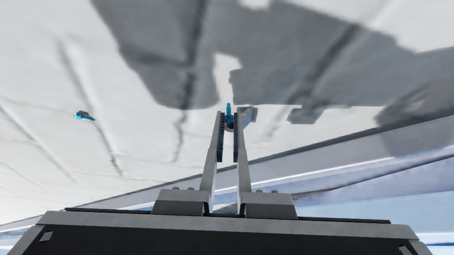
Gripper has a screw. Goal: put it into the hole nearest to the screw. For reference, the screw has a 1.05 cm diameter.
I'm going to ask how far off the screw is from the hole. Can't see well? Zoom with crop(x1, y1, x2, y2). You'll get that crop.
crop(180, 60, 280, 160)
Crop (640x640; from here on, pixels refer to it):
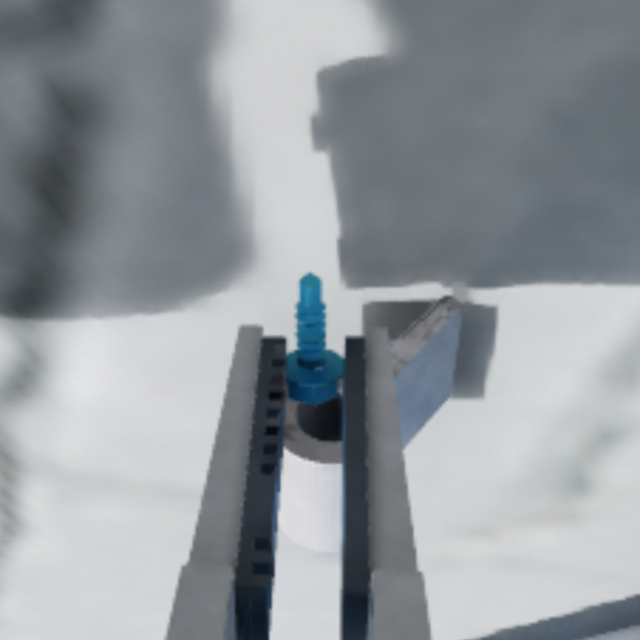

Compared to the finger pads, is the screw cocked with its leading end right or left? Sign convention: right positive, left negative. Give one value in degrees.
+2

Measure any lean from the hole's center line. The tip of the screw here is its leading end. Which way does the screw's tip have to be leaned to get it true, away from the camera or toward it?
Away

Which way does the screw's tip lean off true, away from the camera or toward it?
Toward
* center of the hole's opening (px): [330, 414]
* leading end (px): [312, 391]
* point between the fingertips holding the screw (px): [312, 363]
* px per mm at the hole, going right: 6.2
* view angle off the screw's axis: 57°
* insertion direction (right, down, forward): [0.02, 0.61, 0.79]
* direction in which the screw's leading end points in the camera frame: [0.02, 0.81, 0.58]
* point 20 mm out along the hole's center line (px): [331, 328]
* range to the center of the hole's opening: 18.0 cm
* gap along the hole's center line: 6.3 mm
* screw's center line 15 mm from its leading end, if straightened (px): [311, 325]
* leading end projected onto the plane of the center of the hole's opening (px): [312, 416]
